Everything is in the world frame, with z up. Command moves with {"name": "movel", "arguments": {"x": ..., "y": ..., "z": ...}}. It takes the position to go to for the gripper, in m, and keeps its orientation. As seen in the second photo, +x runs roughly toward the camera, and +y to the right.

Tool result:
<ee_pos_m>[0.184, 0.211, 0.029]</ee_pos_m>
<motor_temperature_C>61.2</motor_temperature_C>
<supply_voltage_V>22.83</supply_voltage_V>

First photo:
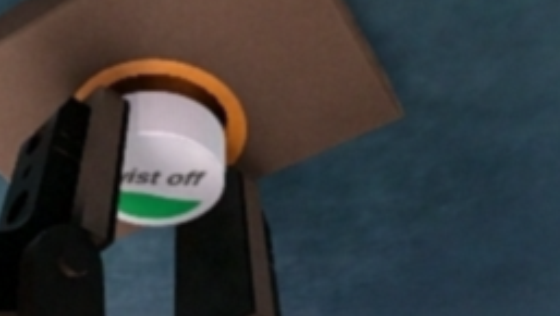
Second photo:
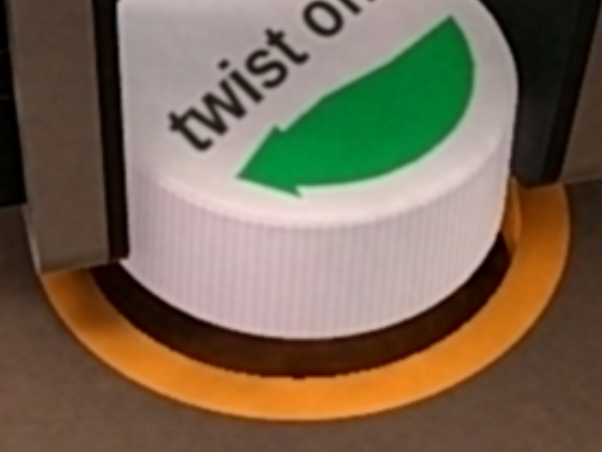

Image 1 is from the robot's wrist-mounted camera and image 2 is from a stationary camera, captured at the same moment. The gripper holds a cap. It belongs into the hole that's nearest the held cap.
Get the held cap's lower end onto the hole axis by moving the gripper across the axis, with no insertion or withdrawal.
{"name": "movel", "arguments": {"x": 0.184, "y": 0.211, "z": 0.029}}
